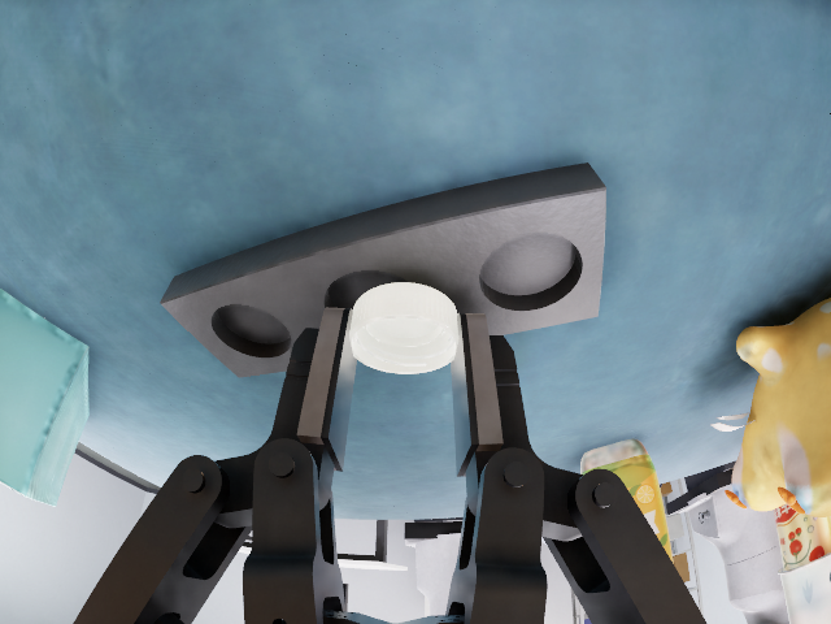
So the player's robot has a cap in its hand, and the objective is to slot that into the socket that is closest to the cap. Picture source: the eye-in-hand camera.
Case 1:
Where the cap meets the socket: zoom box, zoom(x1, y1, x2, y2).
zoom(260, 180, 590, 510)
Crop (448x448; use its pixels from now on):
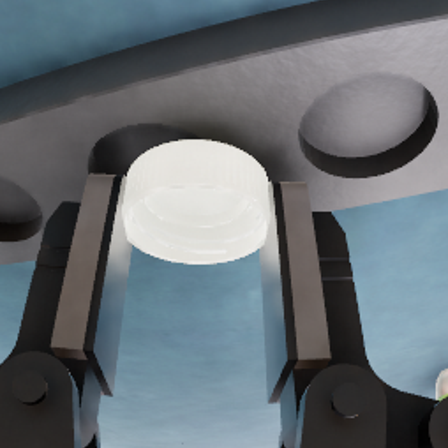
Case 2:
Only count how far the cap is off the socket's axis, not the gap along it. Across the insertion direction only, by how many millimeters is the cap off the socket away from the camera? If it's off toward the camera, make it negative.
-5 mm
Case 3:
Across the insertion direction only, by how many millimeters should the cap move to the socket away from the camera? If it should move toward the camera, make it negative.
+5 mm
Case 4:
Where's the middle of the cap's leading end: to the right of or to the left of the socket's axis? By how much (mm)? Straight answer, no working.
9 mm right
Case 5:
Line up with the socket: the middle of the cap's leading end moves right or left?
left
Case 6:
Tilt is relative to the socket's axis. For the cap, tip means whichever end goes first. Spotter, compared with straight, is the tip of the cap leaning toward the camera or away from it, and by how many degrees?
Toward the camera, 4°
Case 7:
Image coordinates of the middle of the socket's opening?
(154, 173)
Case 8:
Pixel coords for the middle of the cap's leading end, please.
(197, 183)
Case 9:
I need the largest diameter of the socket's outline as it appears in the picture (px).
136
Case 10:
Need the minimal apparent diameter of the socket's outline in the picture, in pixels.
91
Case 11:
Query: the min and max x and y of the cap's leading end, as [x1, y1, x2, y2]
[126, 136, 268, 221]
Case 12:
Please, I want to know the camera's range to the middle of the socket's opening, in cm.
11.3 cm
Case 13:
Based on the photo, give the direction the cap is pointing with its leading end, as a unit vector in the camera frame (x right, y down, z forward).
[0.02, -0.80, 0.60]
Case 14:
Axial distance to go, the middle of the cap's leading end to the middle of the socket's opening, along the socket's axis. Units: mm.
6 mm
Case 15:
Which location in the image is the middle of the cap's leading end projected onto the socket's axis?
(152, 196)
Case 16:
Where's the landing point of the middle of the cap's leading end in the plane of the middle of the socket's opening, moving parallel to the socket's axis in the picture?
(198, 160)
